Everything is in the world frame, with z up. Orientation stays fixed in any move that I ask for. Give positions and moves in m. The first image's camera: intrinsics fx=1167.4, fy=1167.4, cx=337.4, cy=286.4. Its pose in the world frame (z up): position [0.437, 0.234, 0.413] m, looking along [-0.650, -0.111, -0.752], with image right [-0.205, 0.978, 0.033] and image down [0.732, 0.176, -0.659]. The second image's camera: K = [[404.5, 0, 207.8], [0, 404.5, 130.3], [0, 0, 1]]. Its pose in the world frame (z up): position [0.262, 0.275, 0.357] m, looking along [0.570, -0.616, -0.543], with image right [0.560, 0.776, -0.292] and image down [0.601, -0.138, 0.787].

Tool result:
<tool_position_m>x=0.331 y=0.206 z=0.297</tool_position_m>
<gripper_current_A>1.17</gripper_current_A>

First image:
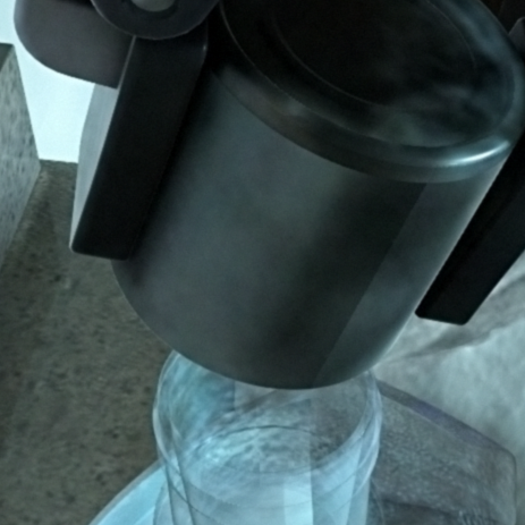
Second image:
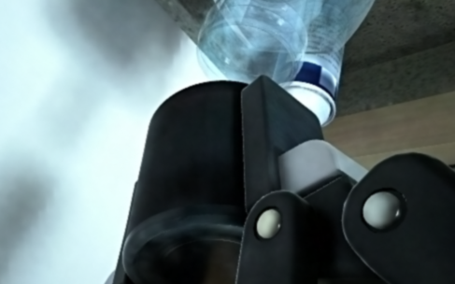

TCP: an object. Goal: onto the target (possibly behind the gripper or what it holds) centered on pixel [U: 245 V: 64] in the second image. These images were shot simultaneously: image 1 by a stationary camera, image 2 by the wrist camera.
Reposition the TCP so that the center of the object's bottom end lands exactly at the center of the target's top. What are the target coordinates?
x=0.330 y=0.206 z=0.267
